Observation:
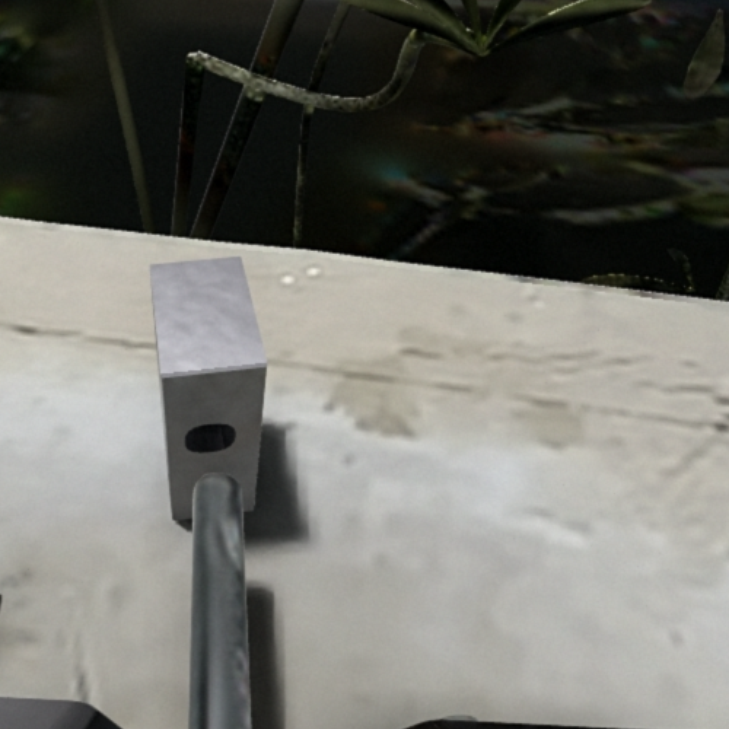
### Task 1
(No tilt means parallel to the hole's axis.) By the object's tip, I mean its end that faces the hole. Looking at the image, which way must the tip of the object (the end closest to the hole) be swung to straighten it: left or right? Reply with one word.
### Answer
left
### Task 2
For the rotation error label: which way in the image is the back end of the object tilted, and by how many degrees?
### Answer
Left, 8°
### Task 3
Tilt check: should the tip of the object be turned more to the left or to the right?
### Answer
left
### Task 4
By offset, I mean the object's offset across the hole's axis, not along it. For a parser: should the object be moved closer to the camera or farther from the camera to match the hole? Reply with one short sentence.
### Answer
It should be moved farther from the camera.
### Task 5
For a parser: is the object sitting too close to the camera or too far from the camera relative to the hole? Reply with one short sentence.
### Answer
It is too close to the camera.
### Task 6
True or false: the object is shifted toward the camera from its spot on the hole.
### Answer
True
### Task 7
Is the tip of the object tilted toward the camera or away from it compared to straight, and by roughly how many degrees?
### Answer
Away from the camera, 6°
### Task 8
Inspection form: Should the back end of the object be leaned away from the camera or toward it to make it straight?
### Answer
The back end should be leaned 6° away from the camera.
